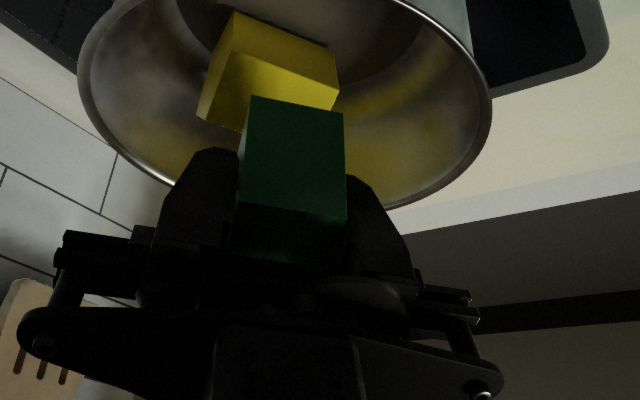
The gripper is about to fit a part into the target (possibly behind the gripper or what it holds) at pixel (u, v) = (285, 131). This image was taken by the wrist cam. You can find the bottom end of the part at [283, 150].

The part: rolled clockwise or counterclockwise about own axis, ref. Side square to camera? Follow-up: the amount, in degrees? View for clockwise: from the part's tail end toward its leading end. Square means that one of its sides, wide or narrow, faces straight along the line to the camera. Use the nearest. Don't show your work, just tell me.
10.0 deg clockwise
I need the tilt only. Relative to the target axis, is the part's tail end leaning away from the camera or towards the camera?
Towards
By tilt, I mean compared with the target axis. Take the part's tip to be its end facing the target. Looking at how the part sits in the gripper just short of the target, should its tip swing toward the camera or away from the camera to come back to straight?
Its tip should swing 11.8° toward the camera.
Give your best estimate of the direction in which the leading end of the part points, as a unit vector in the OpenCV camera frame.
[0.00, -0.77, 0.64]
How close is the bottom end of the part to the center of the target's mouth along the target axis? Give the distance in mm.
6.6 mm
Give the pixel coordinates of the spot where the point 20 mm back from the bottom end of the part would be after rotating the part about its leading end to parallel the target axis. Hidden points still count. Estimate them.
[276, 209]
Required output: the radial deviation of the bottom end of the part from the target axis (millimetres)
0.4
